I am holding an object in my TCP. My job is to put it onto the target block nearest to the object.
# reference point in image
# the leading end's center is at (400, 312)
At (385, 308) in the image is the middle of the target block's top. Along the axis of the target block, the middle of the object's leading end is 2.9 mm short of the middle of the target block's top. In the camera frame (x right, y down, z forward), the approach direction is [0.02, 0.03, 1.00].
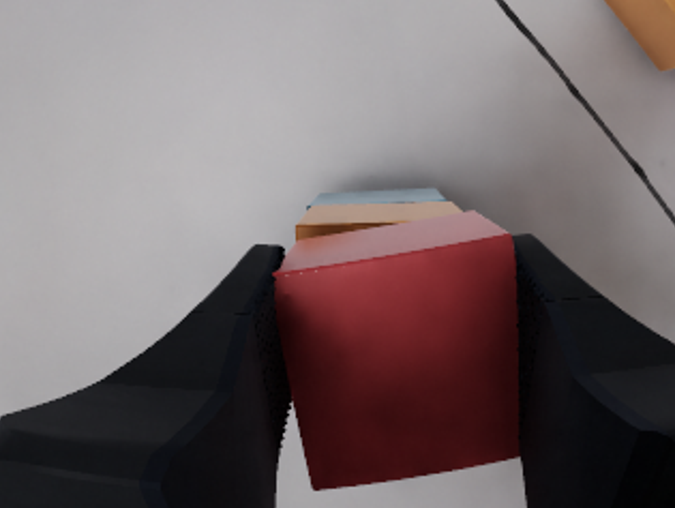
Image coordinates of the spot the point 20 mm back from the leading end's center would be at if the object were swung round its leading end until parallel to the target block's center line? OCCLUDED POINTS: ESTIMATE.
(404, 340)

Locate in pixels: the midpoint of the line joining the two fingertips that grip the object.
(395, 273)

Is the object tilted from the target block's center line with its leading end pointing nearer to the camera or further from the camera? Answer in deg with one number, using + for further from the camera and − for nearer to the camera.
1.0

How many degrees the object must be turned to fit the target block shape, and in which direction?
7.9° clockwise

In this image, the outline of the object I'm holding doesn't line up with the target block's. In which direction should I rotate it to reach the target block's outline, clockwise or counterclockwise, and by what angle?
Clockwise, 7.9°.

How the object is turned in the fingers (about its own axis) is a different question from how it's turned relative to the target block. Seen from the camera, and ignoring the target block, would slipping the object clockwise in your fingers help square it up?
Yes

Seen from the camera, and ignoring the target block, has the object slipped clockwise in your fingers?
No

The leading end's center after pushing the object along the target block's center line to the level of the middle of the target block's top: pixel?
(400, 309)

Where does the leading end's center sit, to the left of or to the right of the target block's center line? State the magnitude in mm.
3.3 mm right

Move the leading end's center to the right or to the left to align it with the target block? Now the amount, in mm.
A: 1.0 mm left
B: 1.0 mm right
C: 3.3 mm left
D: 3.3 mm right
C

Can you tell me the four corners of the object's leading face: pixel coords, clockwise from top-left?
(296, 239), (475, 209), (499, 378), (328, 406)

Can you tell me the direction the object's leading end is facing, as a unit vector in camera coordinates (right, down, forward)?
[0.01, 0.05, 1.00]

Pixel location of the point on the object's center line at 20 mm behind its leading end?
(404, 338)

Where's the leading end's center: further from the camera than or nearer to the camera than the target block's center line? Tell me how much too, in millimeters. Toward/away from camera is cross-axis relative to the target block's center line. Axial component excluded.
0.5 mm further
